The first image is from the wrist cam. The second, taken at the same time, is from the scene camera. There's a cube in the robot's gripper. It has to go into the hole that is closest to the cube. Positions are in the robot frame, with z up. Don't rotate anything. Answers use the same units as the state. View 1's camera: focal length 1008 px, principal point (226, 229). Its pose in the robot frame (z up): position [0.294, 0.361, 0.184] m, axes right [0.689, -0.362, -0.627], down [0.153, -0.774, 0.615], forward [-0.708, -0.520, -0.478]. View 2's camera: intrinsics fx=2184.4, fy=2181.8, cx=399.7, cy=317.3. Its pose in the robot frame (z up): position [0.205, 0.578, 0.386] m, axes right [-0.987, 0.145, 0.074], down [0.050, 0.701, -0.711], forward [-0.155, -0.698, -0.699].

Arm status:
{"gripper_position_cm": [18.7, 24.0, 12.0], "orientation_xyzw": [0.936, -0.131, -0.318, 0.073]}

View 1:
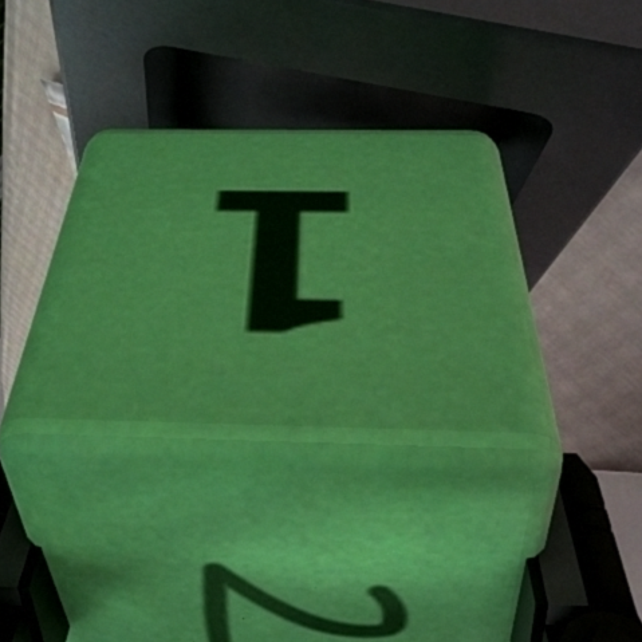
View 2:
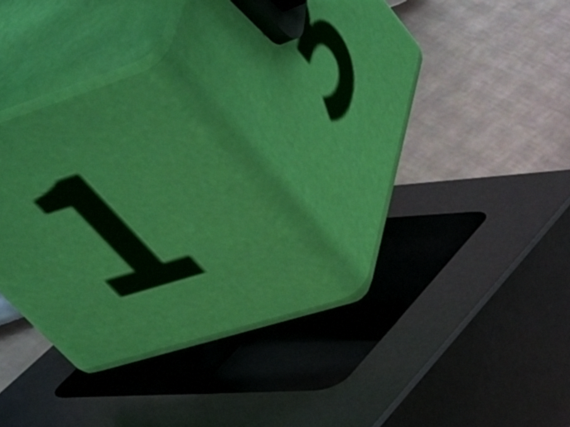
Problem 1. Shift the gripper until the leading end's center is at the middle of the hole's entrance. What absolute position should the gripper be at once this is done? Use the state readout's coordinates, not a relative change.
[18.4, 24.7, 10.1]
